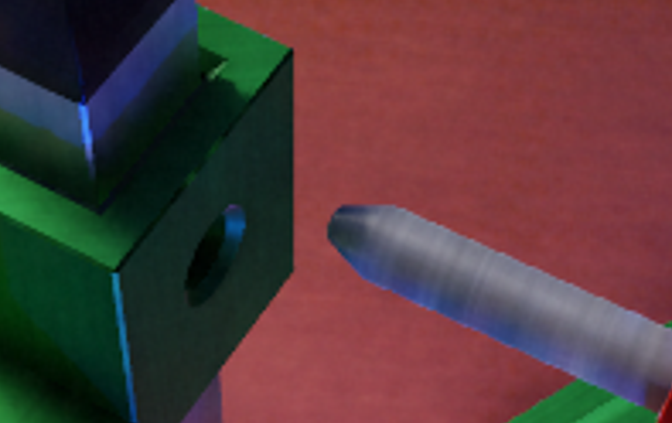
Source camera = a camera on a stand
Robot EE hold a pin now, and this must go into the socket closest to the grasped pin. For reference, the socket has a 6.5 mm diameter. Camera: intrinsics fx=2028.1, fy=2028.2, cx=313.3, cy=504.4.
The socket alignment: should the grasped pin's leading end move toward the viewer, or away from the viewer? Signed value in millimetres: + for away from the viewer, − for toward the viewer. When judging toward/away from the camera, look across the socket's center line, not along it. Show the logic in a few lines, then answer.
Leading end at (332, 221), socket at (212, 255)
Gap along the axis ≈ 7.1 mm
Pushed straight in, it lands at (252, 182)
Its miss has a component of 4.8 px away from the viewer
Scale that way ≈ 4.41 px/mm
Offset = 4.8 / 4.41 = 1.1 mm
Answer: -1.1
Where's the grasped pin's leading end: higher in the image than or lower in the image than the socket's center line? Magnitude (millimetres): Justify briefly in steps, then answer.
Leading end at (332, 221), socket at (212, 255)
Gap along the axis ≈ 7.1 mm
Pushed straight in, it lands at (252, 182)
Its miss has a component of 83.7 px toward the top of the picture
Scale that way ≈ 13.12 px/mm
Offset = 83.7 / 13.12 = 6.4 mm
Answer: higher, 6.4 mm
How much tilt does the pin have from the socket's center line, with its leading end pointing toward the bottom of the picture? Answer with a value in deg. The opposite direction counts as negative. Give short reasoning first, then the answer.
Leading end at (332, 221)
20 mm back along its center line: (571, 329)
If it were straight, that would be at (566, 335)
The difference has a component of 7.9 px toward the top of the picture
At about 13.69 px/mm, that's 7.9 / 13.69 = 0.6 mm
Its tail end leans asin(0.6 / 20) = 2° that way, so its leading end points toward the bottom of the picture
Answer: 2
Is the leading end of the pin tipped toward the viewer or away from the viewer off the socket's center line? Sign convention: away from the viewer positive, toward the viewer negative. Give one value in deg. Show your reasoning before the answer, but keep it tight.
If it were straight, the pin would be seen about 73° from end-on
It's seen about 75° from end-on
Its tail end leans 75 - 73 = 2° away from the viewer, so its leading end points toward the viewer
Answer: -2
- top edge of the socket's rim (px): (232, 214)
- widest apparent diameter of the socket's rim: 90 px
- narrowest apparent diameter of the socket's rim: 30 px
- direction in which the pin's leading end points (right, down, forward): [-0.88, -0.43, 0.22]
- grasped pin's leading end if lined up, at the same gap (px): (291, 295)
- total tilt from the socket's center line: 2°
